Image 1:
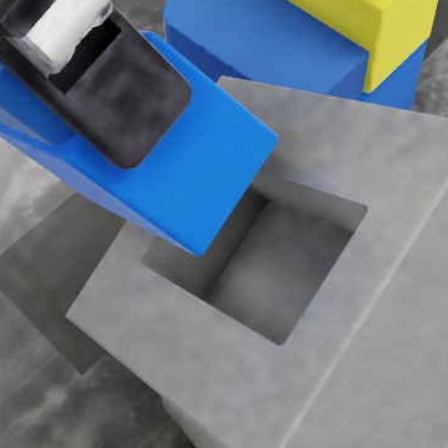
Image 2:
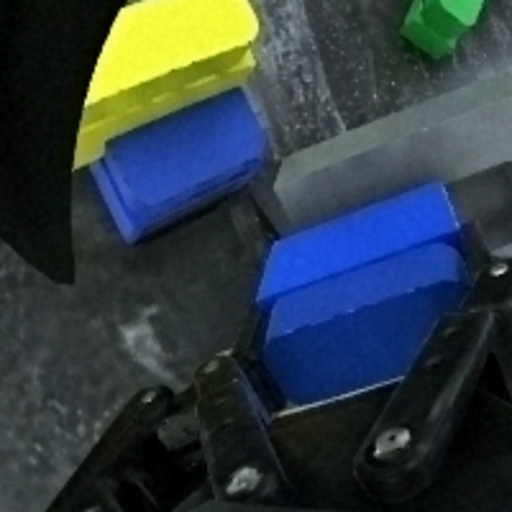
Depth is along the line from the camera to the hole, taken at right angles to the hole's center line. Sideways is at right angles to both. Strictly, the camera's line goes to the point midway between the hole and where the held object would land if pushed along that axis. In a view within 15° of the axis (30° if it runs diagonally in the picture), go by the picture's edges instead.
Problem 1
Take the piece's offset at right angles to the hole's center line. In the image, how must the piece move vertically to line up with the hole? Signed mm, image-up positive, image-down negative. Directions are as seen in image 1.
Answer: -3 mm
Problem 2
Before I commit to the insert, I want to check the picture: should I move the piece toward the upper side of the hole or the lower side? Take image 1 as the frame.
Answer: Move it toward the lower side in the picture.
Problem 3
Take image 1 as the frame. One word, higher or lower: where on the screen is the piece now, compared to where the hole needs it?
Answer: higher
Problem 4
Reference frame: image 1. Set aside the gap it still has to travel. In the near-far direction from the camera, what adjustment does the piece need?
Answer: Move it nearer the camera.
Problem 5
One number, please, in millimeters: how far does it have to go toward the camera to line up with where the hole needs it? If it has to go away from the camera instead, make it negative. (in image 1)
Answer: +27 mm
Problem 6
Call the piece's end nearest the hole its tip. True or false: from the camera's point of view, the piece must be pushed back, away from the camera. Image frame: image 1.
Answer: False
